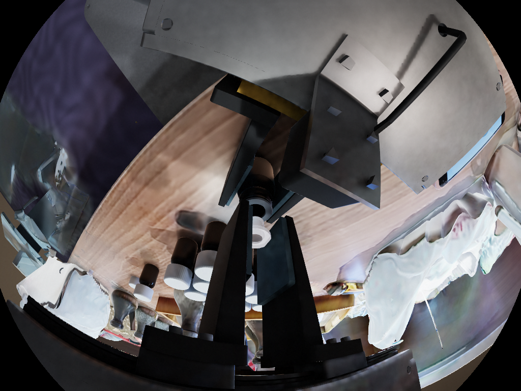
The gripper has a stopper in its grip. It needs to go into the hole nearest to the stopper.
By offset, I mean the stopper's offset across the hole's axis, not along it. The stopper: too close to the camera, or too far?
Too far

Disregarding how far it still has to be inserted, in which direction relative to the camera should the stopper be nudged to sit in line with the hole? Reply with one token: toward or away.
toward

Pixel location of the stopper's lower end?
[255, 222]

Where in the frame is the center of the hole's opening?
[255, 211]

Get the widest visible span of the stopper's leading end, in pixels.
18 px

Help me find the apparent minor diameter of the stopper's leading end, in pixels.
12 px

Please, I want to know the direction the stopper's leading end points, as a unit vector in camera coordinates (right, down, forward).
[-0.01, -0.61, 0.79]

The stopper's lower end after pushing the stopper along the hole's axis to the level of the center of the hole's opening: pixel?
[255, 219]
